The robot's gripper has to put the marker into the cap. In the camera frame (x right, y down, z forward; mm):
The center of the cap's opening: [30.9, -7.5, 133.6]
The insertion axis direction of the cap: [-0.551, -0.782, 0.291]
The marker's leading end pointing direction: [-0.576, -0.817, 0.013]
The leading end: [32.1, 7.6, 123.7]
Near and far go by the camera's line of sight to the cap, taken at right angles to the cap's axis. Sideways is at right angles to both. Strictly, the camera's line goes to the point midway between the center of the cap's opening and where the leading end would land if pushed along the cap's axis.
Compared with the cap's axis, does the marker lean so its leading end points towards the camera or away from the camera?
Towards
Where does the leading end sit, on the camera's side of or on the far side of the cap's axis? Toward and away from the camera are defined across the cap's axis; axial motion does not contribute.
Camera's side
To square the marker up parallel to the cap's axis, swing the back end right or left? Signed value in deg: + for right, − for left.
3
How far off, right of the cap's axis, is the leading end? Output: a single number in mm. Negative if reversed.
-6.4
